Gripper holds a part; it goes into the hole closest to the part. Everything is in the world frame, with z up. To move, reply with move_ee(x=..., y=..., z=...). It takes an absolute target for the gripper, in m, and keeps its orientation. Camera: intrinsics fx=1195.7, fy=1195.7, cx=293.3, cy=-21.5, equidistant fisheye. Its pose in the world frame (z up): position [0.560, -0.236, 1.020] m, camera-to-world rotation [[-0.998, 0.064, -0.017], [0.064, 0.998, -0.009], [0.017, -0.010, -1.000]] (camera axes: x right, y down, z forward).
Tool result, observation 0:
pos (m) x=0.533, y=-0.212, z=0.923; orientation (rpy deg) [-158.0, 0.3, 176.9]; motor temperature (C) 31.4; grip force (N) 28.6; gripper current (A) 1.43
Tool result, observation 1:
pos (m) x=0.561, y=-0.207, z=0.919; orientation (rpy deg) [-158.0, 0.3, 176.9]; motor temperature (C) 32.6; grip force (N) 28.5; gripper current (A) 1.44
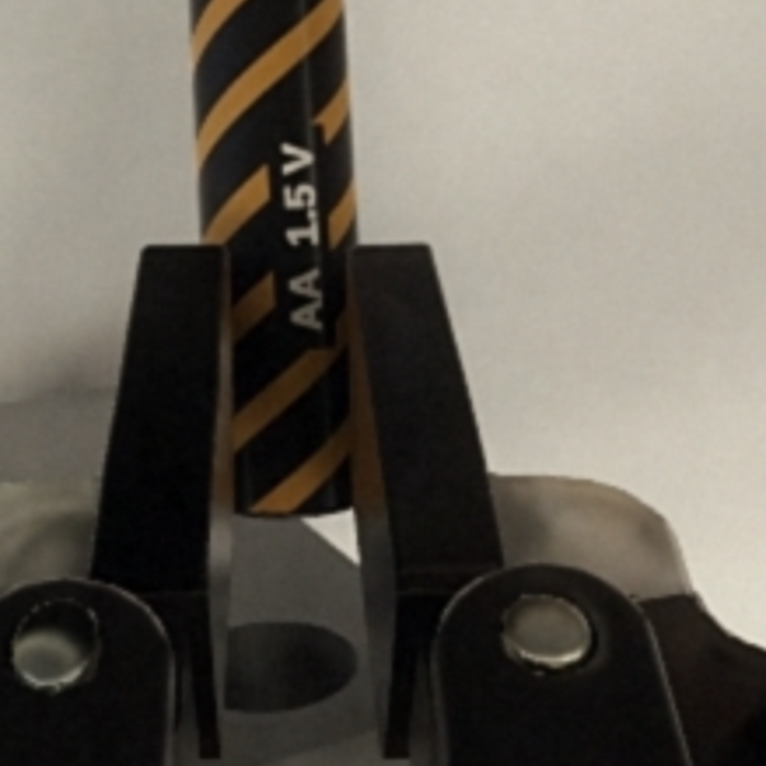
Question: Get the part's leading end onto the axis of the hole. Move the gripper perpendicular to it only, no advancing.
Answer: move_ee(x=0.564, y=-0.207, z=0.924)

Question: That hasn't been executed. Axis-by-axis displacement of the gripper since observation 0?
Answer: x=0.028, y=0.005, z=-0.004

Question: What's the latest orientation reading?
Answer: [-158.0, 0.3, 176.9]
